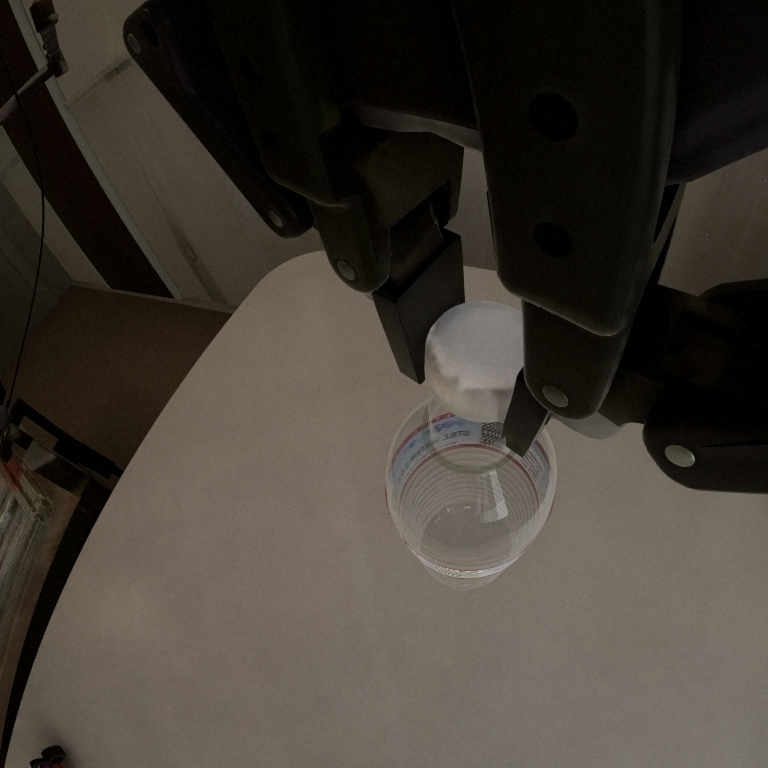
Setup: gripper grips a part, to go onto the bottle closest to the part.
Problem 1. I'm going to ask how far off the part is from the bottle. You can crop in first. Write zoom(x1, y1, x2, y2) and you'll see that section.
zoom(340, 300, 550, 510)
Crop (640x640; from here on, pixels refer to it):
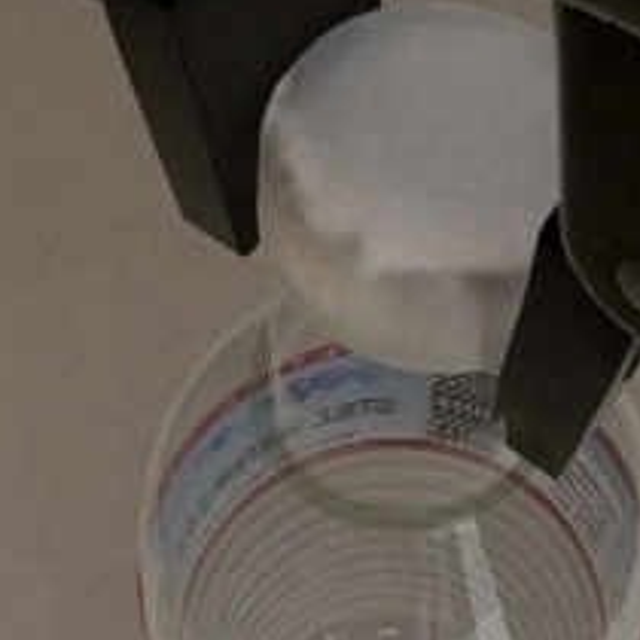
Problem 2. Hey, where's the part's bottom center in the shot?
[434, 217]
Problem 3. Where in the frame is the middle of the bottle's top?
[408, 318]
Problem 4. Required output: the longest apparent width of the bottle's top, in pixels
283 px
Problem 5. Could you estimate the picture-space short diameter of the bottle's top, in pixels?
242 px
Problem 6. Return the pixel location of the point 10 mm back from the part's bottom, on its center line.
[447, 141]
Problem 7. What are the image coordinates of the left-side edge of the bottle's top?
[266, 312]
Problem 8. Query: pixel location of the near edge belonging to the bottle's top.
[400, 449]
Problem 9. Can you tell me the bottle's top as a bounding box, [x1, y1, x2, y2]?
[267, 204, 549, 447]
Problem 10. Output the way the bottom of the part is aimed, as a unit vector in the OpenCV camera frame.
[0.11, 0.53, 0.84]
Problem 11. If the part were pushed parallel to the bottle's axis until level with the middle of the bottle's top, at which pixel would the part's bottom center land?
[433, 238]
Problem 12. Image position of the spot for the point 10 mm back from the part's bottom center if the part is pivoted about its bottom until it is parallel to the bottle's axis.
[437, 137]
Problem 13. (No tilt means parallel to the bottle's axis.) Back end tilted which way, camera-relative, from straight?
Toward the camera.
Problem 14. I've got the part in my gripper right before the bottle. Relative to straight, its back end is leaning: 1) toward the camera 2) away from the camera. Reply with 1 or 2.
1
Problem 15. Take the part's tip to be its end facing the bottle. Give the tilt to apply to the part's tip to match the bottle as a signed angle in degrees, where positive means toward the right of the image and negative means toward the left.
+4°
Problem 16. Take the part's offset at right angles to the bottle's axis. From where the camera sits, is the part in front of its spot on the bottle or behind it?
behind
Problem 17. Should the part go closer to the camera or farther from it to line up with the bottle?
Closer
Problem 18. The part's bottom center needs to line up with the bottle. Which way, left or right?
left
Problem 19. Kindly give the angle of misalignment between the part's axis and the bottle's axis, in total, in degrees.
5 degrees
